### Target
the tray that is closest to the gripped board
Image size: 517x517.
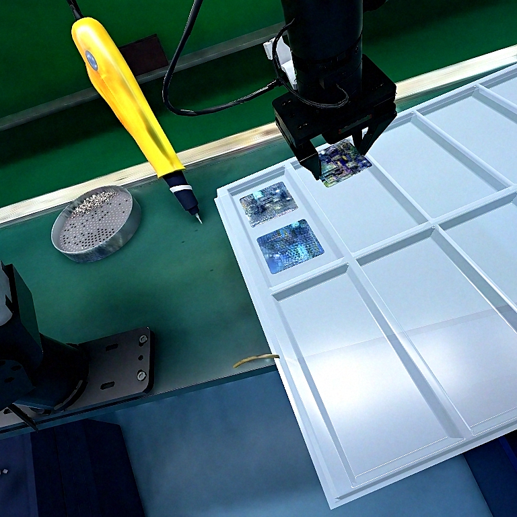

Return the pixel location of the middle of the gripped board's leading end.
(337, 162)
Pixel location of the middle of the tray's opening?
(350, 187)
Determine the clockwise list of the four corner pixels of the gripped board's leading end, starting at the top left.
(305, 159), (346, 138), (373, 165), (327, 188)
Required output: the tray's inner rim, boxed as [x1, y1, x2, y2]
[289, 137, 430, 253]
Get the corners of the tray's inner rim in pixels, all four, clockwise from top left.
(289, 162), (349, 137), (430, 220), (351, 253)
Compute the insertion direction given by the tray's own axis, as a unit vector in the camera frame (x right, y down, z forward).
[0.22, 0.54, 0.81]
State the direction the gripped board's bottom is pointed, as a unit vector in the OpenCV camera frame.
[0.33, 0.55, 0.77]
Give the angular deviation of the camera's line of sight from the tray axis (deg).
45
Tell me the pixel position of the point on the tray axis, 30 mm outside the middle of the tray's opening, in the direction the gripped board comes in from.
(351, 168)
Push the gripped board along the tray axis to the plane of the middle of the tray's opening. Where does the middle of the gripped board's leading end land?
(337, 175)
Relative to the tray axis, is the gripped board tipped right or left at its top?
Left
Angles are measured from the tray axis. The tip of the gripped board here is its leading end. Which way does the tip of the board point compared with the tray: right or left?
Right
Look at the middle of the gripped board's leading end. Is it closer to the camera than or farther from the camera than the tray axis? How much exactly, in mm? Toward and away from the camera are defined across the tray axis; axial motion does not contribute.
23.2 mm farther
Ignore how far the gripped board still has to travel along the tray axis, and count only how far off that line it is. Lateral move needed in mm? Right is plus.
15.9 mm
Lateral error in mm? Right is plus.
-15.9 mm
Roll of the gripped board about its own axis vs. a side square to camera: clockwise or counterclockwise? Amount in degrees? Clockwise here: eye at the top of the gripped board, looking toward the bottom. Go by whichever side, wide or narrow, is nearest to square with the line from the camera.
20° counterclockwise
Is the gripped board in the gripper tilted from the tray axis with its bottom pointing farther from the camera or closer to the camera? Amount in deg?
1° closer
